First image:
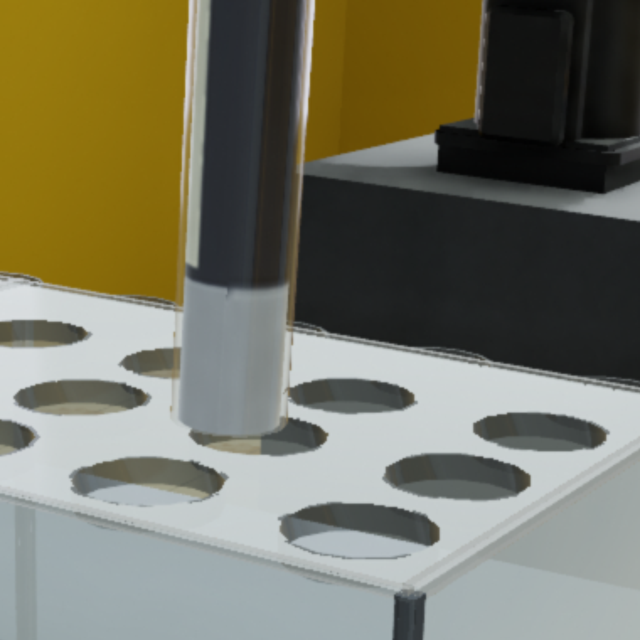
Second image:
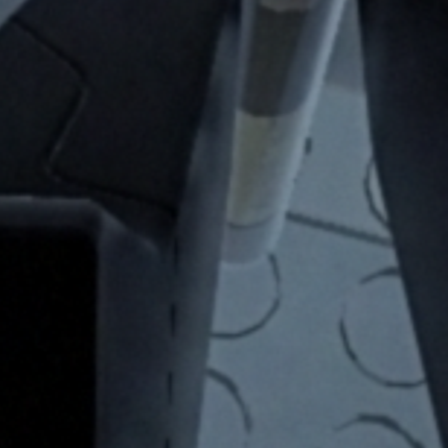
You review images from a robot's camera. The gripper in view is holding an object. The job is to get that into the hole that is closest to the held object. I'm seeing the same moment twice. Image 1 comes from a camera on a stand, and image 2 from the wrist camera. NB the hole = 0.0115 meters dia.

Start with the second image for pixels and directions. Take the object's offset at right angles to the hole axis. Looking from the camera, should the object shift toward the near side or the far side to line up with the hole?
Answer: Near side
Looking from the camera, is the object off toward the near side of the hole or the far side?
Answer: Far side
